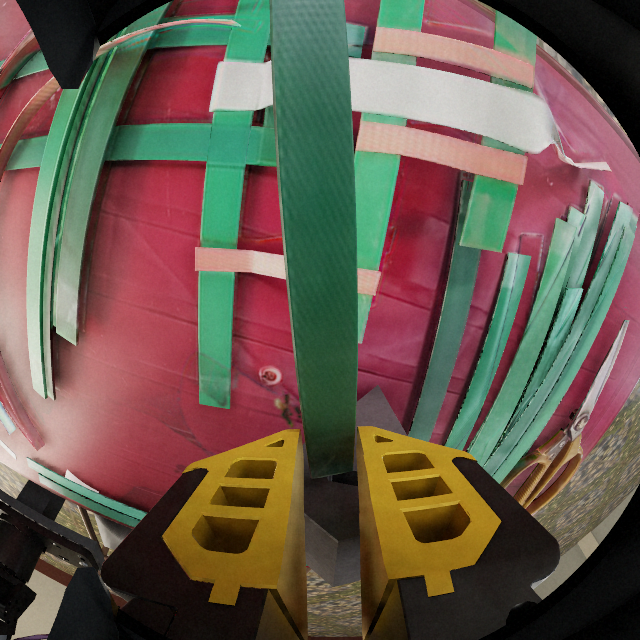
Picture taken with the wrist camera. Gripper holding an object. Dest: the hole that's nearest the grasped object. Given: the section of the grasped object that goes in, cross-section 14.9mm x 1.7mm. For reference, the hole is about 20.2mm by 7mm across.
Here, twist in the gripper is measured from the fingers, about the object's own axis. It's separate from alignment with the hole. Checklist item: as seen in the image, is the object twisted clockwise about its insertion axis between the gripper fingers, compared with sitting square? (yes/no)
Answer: No
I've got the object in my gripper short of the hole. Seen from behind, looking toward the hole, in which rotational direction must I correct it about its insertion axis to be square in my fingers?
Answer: Clockwise
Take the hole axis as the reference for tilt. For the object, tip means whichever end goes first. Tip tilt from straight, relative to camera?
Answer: 5° away from the camera.
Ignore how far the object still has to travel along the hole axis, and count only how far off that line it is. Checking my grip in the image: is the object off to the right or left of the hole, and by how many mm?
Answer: Left, 8 mm
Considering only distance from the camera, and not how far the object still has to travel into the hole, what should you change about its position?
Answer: Move it farther from the camera
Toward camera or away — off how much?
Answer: 5 mm toward the camera.
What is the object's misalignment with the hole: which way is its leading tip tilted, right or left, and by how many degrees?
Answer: Right, 4 degrees
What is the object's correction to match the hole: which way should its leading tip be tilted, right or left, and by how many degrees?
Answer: Left, 4 degrees
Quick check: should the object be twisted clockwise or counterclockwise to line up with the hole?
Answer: clockwise
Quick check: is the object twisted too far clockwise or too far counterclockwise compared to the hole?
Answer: counterclockwise
